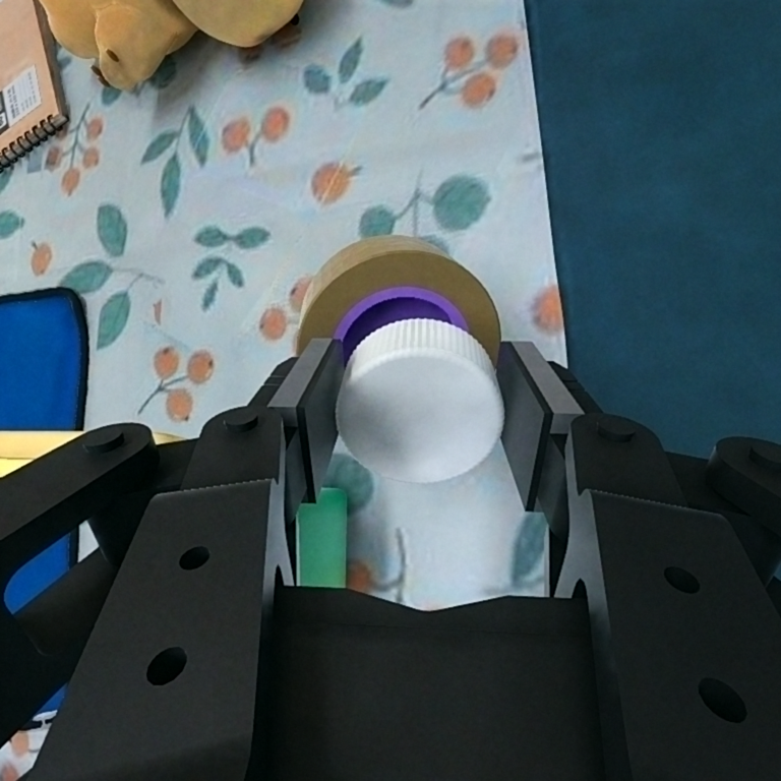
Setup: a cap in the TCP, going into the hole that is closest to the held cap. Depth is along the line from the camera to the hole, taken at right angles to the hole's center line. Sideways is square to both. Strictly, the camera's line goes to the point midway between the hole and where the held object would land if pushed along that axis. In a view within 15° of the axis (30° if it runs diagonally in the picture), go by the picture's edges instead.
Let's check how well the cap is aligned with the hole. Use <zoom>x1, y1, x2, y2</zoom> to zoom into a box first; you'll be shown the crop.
<zoom>250, 140, 570, 460</zoom>
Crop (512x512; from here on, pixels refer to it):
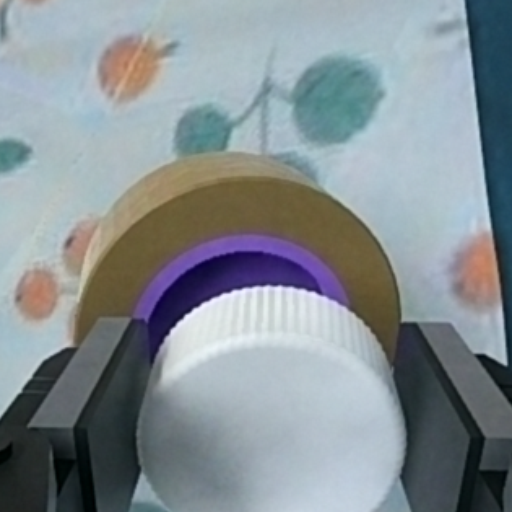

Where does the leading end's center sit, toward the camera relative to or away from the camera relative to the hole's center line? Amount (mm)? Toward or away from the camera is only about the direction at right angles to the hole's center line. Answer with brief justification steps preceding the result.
Leading end at x=269, y=397, hole at x=242, y=348
Gap along the axis ≈ 27.9 mm
Pushed straight in, it lands at x=242, y=332
Its miss has a component of 15.3 px toward the camera
Scale that way ≈ 4.34 px/mm
Offset = 15.3 / 4.34 = 3.5 mm
Answer: 3.5 mm toward

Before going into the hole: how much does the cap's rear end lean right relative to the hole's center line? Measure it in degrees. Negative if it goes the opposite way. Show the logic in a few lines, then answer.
Leading end at x=269, y=397
10 mm back along its center line: x=269, y=432
If it were straight, that would be at x=282, y=428
The difference has a component of 13.2 px left
At about 6.39 px/mm, that's 13.2 / 6.39 = 2.1 mm
Its rear end leans asin(2.1 / 10) = 12° that way, so its leading end points right
Answer: -12
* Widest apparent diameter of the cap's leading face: 242 px
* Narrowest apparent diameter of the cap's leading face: 204 px
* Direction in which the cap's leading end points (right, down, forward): [0.06, -0.54, 0.84]
